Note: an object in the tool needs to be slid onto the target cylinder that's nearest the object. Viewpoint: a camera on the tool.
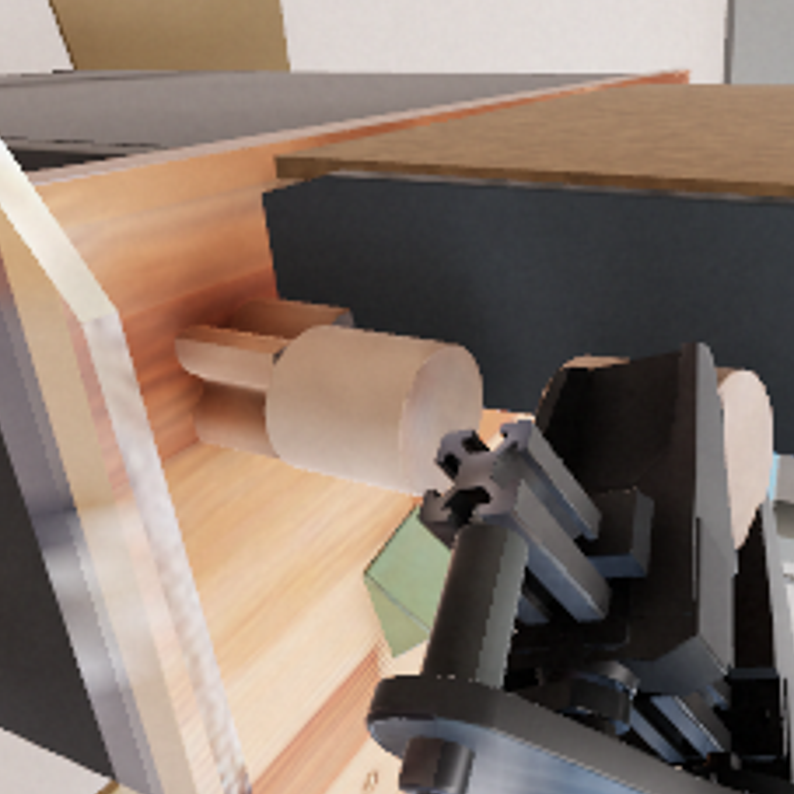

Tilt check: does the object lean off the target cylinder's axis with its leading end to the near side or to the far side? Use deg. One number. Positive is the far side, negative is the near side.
15
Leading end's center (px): (581, 436)
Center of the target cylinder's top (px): (444, 420)
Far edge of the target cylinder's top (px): (480, 427)
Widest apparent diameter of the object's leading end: 163 px
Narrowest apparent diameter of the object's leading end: 93 px
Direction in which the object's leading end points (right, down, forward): [-0.81, -0.07, 0.58]

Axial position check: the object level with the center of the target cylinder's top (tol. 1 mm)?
No
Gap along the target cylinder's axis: 27.5 mm
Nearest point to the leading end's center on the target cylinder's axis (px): (579, 446)
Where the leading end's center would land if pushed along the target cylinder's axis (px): (447, 411)
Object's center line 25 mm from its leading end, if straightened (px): (720, 462)
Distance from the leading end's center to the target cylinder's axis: 1.8 mm
